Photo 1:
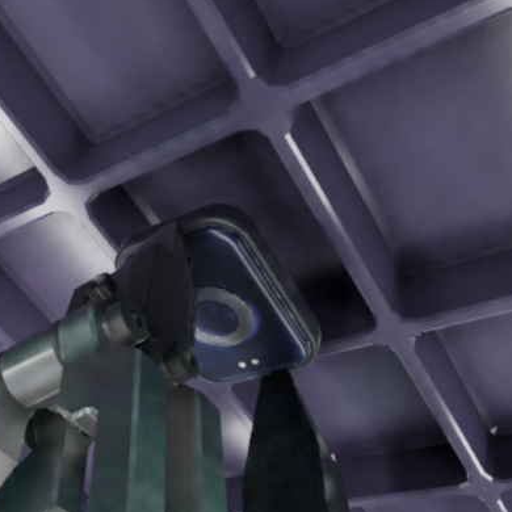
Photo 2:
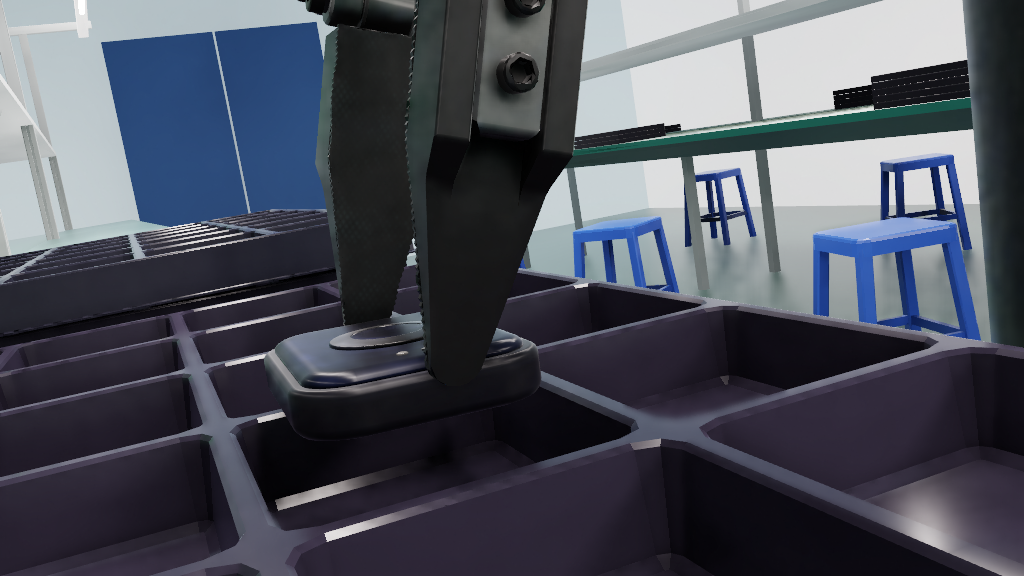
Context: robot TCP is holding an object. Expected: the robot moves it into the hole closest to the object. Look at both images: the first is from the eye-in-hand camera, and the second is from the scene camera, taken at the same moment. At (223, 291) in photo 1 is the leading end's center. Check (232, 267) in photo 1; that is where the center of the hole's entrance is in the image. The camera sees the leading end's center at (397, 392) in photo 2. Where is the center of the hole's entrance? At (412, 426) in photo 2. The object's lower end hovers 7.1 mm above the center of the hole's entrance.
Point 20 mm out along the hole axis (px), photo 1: (213, 318)
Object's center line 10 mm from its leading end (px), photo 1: (214, 316)
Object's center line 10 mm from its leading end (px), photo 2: (388, 335)
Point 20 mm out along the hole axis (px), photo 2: (391, 315)
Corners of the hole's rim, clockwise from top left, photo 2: (228, 425), (492, 360), (650, 428), (277, 537)
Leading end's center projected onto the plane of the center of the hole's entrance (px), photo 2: (404, 431)
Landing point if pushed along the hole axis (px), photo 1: (230, 274)
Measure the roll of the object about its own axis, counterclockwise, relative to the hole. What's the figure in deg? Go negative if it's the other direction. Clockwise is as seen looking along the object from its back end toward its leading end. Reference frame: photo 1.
-1.3
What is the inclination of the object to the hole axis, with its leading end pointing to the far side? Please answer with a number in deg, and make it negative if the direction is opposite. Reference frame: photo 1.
1.3
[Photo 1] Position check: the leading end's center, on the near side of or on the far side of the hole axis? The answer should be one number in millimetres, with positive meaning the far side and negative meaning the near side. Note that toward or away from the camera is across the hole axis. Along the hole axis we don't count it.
2.6
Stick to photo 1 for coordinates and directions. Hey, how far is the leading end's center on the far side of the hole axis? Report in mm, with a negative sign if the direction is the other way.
2.6
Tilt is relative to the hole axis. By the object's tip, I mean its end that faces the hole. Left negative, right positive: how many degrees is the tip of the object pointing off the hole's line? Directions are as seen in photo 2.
-1.7°
